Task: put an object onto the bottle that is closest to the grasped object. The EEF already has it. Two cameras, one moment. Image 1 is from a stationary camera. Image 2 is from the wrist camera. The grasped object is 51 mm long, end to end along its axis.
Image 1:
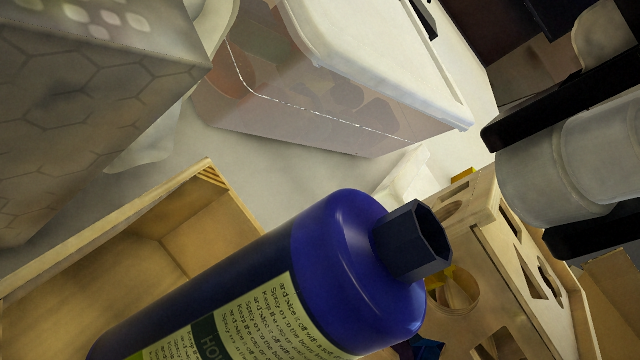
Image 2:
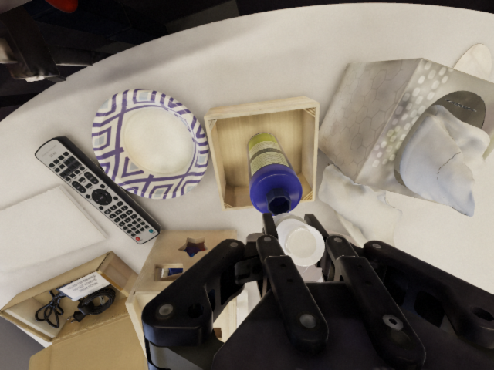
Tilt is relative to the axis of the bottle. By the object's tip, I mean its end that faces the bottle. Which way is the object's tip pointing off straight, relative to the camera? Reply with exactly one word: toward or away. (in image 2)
away

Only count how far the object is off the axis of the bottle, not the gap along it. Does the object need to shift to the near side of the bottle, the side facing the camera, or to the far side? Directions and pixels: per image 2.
near

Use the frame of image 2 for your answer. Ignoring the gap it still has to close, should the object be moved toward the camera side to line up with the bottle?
Yes

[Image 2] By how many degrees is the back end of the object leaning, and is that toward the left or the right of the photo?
8°, toward the right.

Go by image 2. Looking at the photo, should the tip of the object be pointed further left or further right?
It should be pointed further right.
